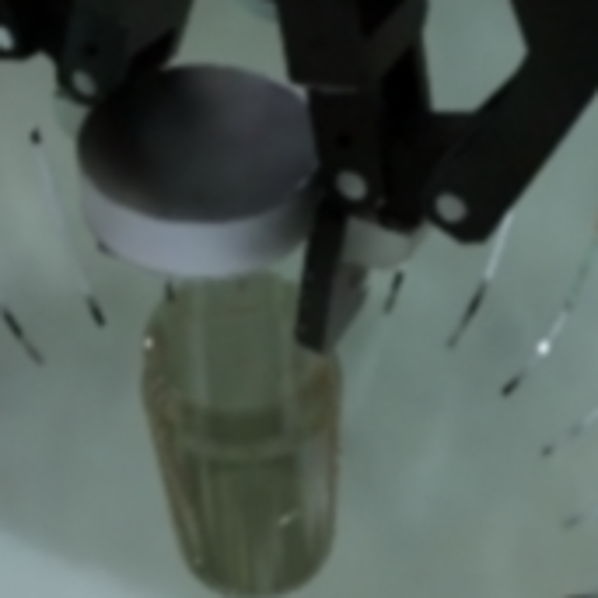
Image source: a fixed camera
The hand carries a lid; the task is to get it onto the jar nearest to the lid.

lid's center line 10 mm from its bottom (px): (201, 151)
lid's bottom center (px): (202, 192)

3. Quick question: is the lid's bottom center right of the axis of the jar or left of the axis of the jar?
left

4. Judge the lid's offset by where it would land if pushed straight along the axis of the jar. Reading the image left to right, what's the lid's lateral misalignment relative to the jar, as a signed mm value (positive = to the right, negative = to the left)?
-4.0 mm

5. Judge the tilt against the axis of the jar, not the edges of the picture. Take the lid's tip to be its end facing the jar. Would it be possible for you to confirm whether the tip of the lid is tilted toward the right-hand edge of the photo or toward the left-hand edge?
It is tilted toward the left-hand edge.

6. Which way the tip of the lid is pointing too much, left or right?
It points too much to the left.
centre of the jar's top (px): (237, 337)
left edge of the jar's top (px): (142, 346)
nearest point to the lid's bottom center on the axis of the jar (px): (227, 221)
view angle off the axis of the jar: 38°
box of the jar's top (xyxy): [142, 267, 332, 416]
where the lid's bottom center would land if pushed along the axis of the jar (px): (215, 309)

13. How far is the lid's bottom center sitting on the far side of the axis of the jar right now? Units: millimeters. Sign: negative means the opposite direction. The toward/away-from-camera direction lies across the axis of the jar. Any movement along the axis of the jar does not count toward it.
8.1

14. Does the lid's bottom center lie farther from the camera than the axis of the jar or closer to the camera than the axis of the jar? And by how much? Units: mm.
farther, 8.1 mm
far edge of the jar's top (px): (229, 266)
